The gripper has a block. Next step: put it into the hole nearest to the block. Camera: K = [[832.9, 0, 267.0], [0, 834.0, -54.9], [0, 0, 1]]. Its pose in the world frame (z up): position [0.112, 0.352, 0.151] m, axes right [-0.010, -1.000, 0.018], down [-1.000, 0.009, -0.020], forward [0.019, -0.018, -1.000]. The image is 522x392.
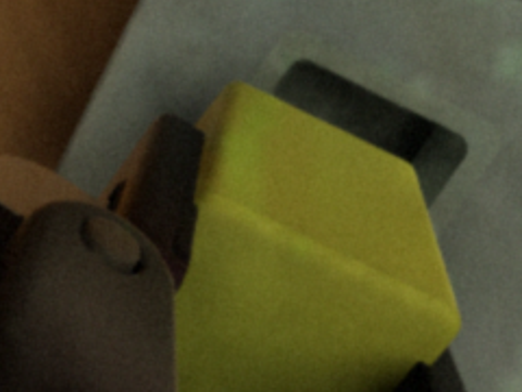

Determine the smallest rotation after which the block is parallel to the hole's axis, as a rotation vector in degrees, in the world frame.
[3, 11, 0]
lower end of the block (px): [263, 198]
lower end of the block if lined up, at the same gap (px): [333, 198]
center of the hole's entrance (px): [327, 180]

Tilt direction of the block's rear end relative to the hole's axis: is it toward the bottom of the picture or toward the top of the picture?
down

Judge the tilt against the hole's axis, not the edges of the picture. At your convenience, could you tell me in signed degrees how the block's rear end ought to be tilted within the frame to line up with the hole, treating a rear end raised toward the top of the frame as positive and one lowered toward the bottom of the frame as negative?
+10.6°

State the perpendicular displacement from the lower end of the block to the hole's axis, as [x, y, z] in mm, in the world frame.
[-0.1, -9.5, 0.0]
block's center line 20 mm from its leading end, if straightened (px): [265, 248]
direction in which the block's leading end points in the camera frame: [0.04, -0.17, 0.99]
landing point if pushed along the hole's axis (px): [262, 180]

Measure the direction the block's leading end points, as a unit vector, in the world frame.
[0.18, -0.06, -0.98]

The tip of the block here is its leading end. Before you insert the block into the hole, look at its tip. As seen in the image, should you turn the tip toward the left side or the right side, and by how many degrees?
The left side, 3.1 degrees

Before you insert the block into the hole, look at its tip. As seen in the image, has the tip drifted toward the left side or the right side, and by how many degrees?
The right side, 3.1 degrees
